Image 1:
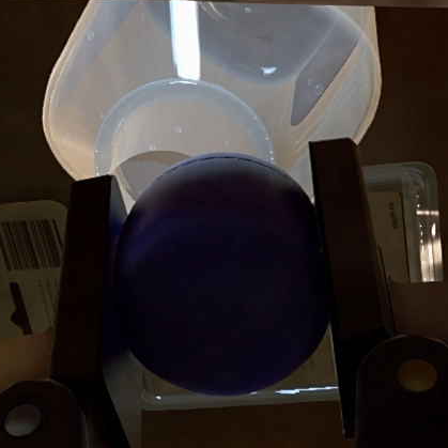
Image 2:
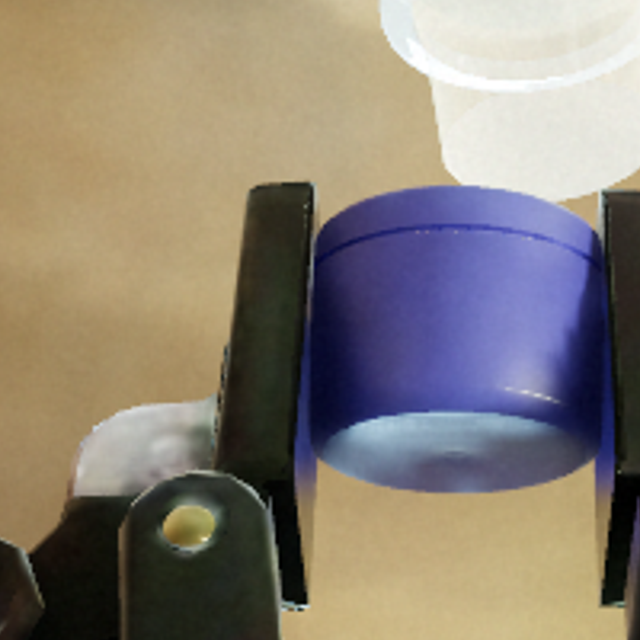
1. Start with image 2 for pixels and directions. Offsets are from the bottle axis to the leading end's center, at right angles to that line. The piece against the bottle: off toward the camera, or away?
toward the camera
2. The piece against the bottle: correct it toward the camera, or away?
away
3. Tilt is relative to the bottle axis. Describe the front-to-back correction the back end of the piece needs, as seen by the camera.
Leaning toward the camera
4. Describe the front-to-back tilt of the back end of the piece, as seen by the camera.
Leaning away from the camera
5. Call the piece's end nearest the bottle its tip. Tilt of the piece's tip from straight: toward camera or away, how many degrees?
Toward, 5°
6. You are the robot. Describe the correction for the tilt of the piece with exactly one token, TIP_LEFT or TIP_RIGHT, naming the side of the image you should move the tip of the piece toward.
TIP_LEFT
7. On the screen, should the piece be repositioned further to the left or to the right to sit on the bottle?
It should be repositioned further to the right.
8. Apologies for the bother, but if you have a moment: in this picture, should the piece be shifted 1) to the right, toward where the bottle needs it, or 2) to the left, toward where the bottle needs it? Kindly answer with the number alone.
1
